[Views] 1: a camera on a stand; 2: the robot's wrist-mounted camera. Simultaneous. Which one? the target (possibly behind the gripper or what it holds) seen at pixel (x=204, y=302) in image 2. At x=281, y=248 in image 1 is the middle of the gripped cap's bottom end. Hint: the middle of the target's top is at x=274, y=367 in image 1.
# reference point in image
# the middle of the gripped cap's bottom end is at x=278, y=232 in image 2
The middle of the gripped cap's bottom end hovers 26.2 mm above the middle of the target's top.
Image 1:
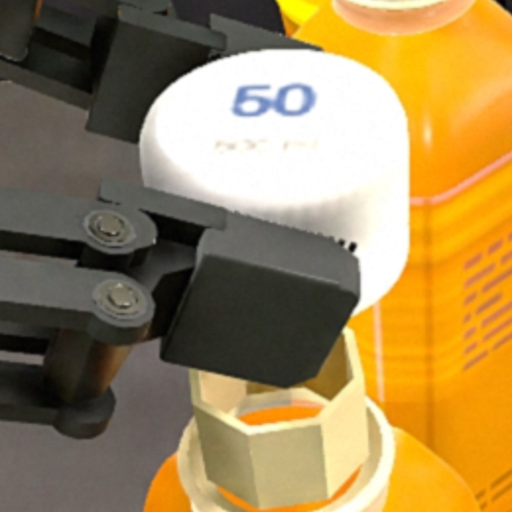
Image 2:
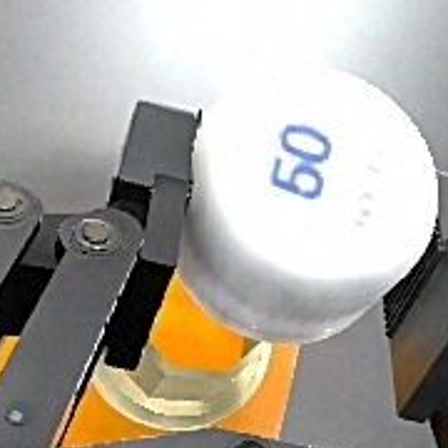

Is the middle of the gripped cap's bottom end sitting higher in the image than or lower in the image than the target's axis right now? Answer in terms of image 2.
Higher
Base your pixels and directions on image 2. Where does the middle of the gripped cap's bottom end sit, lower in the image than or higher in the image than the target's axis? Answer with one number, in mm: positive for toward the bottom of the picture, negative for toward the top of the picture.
-2.7
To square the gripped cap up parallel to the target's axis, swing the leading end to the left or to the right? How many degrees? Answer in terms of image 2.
Left, 1°
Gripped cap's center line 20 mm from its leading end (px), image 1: x=270, y=120
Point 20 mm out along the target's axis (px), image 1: x=260, y=264
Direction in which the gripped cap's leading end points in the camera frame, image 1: [0.12, 0.71, 0.70]
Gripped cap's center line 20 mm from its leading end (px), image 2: x=323, y=171
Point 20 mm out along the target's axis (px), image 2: x=234, y=261
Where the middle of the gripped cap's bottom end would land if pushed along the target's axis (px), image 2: x=233, y=289
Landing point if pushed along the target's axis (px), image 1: x=297, y=387
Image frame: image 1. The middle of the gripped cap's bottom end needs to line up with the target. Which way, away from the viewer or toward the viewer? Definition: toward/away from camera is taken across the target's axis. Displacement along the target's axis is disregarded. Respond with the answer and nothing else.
Away
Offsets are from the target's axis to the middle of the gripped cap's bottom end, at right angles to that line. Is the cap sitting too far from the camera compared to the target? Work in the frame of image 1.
No
